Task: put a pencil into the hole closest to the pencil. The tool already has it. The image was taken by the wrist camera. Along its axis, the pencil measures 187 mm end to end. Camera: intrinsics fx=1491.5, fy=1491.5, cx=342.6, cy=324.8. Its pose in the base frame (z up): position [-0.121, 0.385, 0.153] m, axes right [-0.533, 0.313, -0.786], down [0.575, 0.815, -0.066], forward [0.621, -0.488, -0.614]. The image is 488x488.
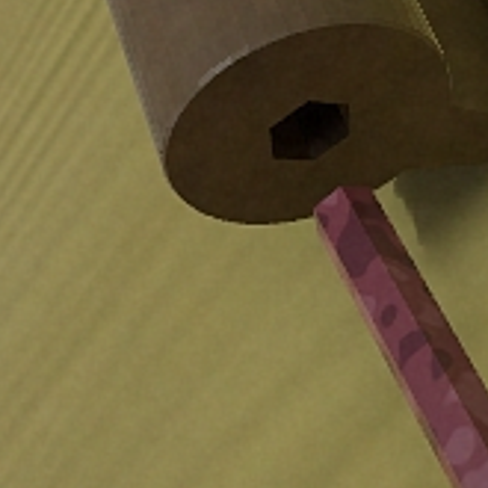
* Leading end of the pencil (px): (343, 210)
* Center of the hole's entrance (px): (310, 131)
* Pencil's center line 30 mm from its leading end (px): (469, 436)
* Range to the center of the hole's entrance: 15.4 cm
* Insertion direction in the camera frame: [-0.31, -0.82, 0.49]
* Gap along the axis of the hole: 9 mm
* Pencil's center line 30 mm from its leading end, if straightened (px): (447, 467)
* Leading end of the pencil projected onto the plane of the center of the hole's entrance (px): (317, 144)
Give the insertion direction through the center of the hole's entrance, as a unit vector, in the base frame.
[0.00, -1.00, 0.00]
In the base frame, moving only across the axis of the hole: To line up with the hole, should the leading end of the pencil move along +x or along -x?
-x
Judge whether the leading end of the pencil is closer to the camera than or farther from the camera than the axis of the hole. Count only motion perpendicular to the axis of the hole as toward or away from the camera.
Farther
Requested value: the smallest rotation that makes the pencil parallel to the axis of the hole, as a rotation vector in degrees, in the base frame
[-1, 0, -9]
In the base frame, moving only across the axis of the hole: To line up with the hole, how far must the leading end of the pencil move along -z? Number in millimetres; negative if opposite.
-2
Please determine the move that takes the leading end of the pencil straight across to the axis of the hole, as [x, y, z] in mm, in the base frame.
[-1.5, 0.0, 1.9]
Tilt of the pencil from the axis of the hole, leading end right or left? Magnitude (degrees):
Left, 5°
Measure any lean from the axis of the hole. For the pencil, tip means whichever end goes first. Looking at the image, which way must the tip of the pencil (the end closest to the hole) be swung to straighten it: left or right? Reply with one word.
right
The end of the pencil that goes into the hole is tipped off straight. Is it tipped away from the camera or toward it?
away
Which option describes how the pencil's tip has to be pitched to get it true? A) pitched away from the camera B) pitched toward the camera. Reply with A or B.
B
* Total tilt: 9°
